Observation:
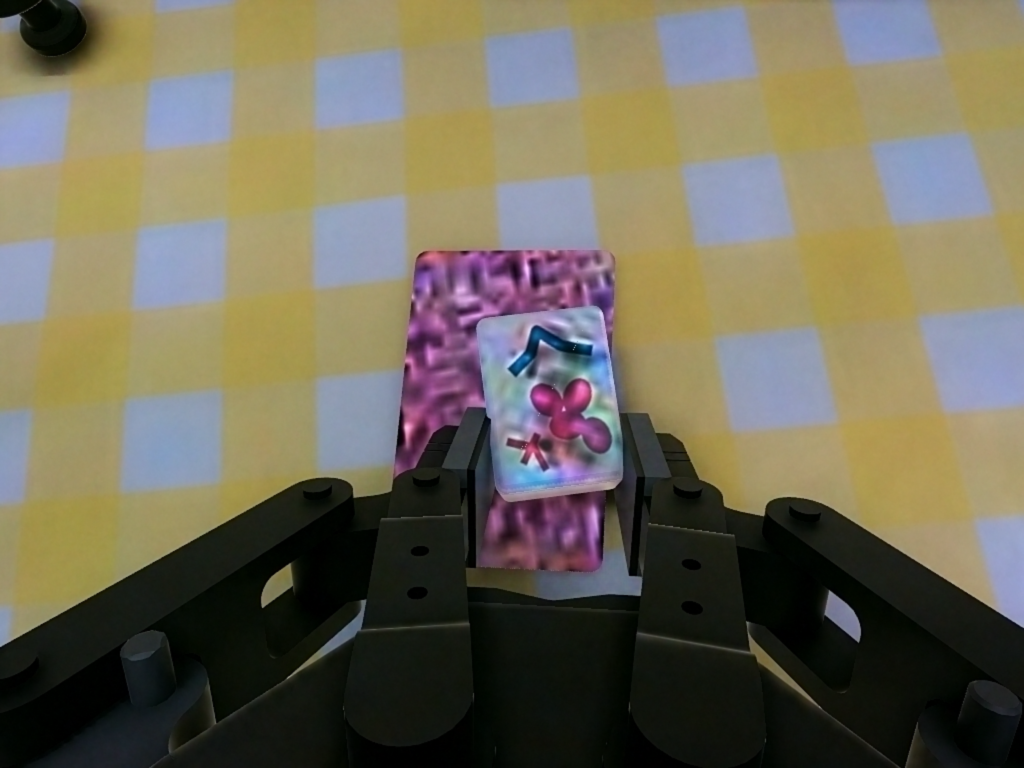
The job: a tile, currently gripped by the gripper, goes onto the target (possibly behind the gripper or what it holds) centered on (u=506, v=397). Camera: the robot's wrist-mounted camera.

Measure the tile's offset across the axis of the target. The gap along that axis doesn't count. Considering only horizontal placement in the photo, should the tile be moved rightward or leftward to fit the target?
It should be moved leftward.
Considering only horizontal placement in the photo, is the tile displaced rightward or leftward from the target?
It's displaced rightward.
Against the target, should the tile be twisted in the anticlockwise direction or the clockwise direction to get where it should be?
clockwise
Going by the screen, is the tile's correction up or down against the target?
The correction is up on the screen.
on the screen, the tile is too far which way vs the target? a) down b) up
a
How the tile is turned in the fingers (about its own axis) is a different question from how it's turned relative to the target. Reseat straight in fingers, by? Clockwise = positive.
+9°
